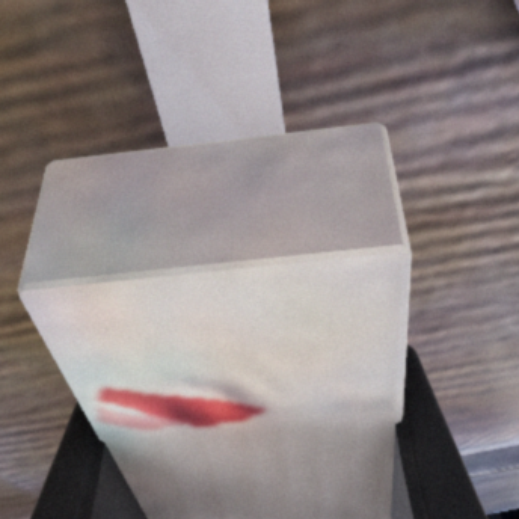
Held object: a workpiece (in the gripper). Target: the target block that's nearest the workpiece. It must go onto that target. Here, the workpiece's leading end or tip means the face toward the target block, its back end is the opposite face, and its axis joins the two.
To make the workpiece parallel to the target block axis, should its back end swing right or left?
right

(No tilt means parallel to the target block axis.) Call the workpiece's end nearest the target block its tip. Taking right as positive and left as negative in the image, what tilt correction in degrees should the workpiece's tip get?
-6°

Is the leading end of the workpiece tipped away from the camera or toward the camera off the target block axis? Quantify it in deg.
away, 1 deg

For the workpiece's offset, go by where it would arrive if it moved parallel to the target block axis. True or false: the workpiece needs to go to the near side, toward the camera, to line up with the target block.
True

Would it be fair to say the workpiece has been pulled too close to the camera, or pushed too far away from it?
pushed

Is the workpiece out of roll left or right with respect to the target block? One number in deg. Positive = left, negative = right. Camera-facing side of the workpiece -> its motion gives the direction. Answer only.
-1

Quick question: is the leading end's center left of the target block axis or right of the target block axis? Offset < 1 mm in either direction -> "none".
none

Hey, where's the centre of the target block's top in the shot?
x=235, y=182

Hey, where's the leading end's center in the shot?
x=255, y=357

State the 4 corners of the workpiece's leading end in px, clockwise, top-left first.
x=34, y=151, x=386, y=118, x=382, y=475, x=184, y=487

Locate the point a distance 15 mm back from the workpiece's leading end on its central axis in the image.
x=254, y=474

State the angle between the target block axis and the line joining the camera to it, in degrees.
40 deg

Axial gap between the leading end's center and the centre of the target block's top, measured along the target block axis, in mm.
28.0 mm

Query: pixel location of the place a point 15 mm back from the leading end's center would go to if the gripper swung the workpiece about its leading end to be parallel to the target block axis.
x=271, y=474

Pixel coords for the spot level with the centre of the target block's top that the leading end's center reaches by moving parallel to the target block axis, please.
x=233, y=192
